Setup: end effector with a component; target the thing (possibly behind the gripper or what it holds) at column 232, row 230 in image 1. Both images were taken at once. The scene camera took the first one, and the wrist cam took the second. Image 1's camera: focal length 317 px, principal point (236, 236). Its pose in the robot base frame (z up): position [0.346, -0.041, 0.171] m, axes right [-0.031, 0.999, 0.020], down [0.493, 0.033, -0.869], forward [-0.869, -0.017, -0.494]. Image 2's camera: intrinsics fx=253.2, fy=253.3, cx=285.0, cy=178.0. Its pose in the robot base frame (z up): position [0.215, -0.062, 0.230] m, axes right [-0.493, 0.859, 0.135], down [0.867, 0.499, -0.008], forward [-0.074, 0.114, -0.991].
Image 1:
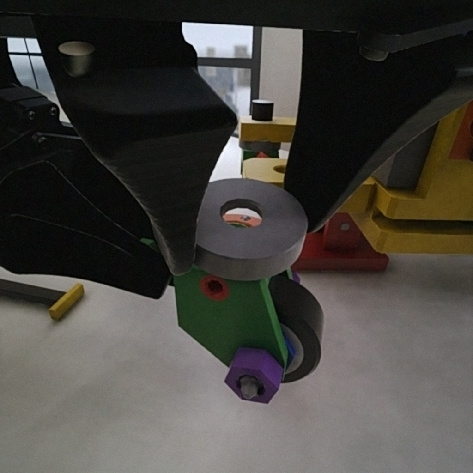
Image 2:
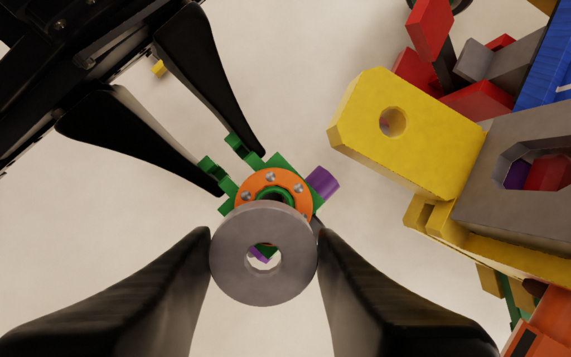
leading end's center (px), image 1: (241, 233)
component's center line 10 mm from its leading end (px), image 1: (242, 213)
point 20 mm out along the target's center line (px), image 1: (232, 188)
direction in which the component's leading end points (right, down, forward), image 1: [-0.06, 0.73, 0.68]
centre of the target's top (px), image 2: (274, 207)
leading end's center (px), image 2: (264, 247)
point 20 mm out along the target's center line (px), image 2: (279, 211)
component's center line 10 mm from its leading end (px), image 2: (263, 259)
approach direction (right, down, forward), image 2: [-0.14, 0.01, 0.99]
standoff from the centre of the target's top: 8.7 mm
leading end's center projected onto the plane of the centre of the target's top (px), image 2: (263, 243)
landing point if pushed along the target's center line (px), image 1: (240, 252)
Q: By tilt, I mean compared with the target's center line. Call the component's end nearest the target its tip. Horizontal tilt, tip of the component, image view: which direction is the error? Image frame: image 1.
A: Left
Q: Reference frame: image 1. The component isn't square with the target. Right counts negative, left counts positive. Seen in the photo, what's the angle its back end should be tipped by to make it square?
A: 2°
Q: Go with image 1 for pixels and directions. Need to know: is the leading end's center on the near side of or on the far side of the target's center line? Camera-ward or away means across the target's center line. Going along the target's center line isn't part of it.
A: near side
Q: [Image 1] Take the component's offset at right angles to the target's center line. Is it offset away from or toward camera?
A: Toward
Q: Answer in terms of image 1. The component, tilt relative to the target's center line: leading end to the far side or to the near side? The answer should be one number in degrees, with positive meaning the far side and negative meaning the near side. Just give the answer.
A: 13
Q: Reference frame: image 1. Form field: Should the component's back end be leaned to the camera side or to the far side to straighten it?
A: The back end should be leaned 13° to the far side.
